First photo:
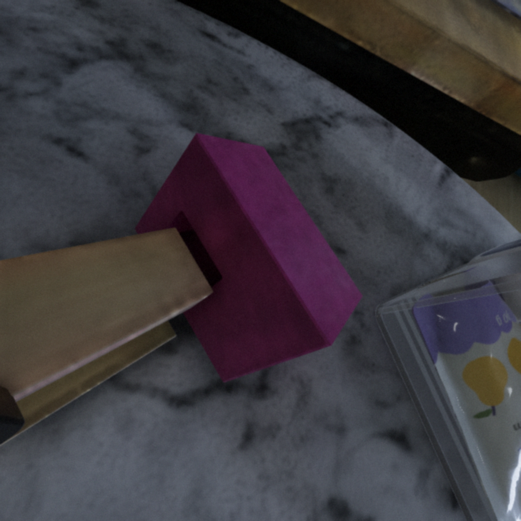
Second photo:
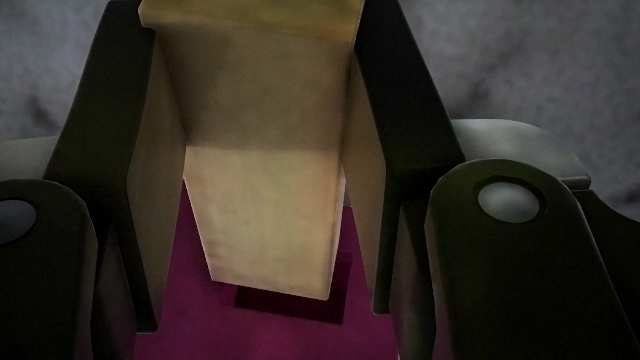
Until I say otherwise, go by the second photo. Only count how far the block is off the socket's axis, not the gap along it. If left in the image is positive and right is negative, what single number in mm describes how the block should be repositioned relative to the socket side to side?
-2 mm
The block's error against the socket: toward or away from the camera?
Away
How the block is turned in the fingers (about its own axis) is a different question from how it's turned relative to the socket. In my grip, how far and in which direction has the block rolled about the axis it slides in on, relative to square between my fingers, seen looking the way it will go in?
15° clockwise
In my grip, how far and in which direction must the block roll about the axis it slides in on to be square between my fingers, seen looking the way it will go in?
15° counterclockwise
